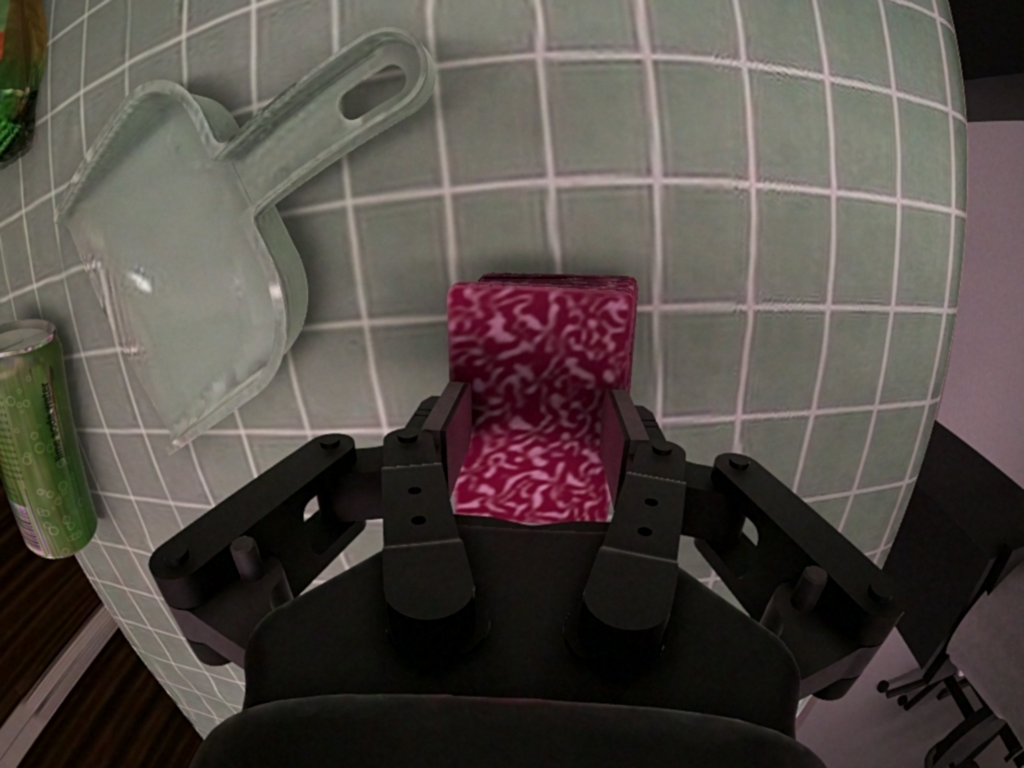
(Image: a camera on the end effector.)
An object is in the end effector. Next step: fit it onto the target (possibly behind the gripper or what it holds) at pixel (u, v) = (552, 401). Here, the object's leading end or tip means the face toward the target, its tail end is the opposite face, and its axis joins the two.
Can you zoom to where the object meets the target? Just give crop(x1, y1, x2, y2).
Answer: crop(370, 170, 860, 660)
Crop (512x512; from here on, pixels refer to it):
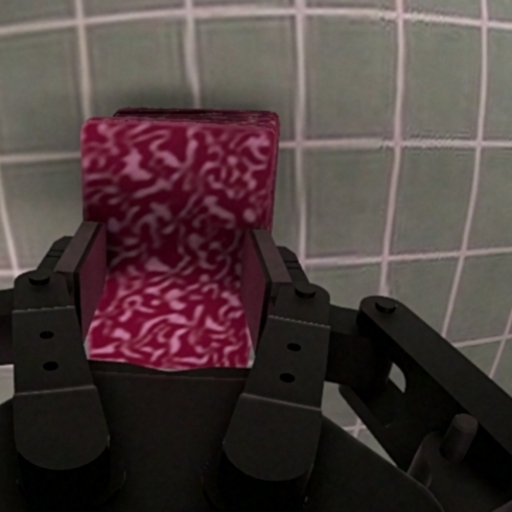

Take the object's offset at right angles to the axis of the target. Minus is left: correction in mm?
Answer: 5 mm

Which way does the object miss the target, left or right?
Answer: left

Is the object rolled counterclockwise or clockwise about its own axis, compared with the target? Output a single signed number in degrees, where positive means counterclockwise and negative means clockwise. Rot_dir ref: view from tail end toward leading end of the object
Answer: -1

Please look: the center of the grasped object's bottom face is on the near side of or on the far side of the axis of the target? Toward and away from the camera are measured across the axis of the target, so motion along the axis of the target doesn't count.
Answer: near side

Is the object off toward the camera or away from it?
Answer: toward

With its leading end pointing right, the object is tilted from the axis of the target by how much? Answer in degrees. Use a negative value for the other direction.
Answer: 1

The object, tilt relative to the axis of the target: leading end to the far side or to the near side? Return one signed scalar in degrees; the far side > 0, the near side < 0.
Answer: -1

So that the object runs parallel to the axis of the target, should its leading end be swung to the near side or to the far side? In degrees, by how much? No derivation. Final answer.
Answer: far side, 1 deg

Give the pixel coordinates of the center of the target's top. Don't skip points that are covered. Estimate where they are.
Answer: (190, 242)

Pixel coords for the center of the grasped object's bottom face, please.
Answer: (174, 257)

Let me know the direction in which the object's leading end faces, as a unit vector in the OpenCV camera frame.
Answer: [0.06, -0.39, 0.92]

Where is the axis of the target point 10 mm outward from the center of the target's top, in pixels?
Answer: (191, 254)

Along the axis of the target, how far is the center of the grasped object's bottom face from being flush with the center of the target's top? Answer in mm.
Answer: 19 mm

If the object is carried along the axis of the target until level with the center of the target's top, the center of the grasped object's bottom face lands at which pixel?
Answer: (175, 233)
